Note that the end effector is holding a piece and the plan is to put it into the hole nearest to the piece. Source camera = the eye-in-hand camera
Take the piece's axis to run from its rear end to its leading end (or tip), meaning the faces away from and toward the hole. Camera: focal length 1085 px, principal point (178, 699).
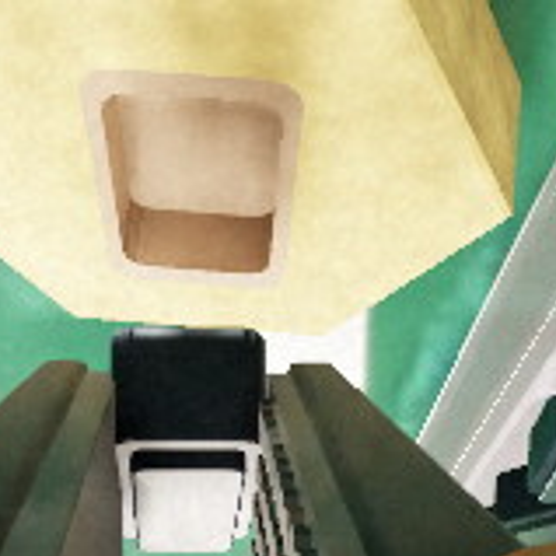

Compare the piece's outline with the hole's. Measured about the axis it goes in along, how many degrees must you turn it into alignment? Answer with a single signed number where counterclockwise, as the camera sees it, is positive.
+3 degrees

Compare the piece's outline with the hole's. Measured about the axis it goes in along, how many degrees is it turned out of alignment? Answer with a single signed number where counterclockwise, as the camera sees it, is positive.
-3 degrees

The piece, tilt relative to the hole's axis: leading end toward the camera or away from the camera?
Away

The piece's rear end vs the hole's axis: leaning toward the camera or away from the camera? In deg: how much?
Toward, 2 deg

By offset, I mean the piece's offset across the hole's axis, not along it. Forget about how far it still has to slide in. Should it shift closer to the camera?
No

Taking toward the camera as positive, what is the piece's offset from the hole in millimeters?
5.7 mm

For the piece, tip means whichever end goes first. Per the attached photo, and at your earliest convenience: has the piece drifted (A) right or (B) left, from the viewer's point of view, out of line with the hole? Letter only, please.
A

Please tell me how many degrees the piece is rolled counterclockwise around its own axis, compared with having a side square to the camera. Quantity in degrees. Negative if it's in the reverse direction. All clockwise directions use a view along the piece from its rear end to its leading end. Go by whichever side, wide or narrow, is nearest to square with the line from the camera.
-1

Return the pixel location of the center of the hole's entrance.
(194, 194)

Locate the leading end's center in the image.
(185, 392)

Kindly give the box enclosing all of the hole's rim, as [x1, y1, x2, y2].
[97, 90, 284, 276]

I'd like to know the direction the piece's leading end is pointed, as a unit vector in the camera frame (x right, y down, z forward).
[0.00, -0.98, 0.18]

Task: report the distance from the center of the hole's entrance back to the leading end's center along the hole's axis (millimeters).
25.7 mm

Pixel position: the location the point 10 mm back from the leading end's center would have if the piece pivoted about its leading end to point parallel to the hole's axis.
(175, 485)

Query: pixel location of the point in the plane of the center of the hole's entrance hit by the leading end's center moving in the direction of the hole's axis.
(211, 164)
